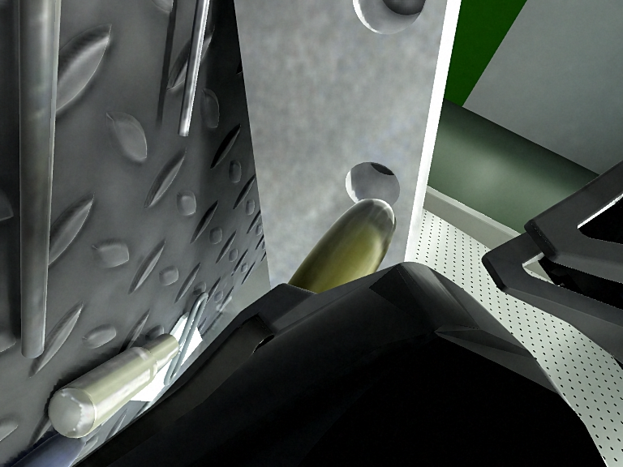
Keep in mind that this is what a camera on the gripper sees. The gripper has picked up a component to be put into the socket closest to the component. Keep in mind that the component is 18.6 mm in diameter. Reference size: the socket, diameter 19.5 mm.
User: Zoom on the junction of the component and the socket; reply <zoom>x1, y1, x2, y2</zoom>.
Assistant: <zoom>270, 120, 480, 330</zoom>
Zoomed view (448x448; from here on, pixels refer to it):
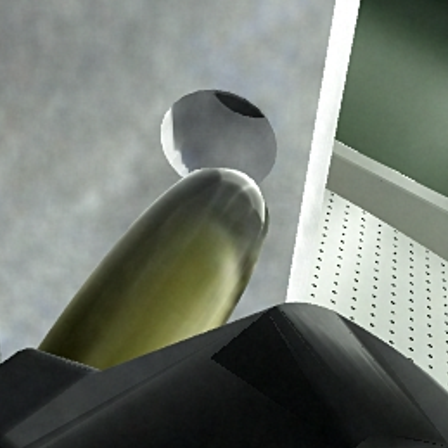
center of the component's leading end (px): (232, 195)
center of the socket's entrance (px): (217, 143)
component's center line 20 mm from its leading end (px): (174, 277)
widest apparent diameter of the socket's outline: 120 px
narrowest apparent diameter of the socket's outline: 100 px
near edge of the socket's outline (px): (240, 96)
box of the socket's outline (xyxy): [160, 89, 277, 193]
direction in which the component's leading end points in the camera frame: [0.50, -0.60, 0.62]
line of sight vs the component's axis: 43°
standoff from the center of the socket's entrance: 13 mm
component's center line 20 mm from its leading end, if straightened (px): (194, 276)
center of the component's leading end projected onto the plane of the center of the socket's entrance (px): (252, 153)
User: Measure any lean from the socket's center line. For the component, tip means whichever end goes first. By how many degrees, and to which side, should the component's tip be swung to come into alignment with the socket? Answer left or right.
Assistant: 7 degrees, left
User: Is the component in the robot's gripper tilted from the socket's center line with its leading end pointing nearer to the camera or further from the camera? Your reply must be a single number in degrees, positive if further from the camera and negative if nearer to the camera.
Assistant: -6
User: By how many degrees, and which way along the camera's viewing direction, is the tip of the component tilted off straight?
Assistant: 6° toward the camera
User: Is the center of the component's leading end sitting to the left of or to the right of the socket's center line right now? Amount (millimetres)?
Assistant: right, 6 mm
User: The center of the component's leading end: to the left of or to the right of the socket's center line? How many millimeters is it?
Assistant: right, 6 mm
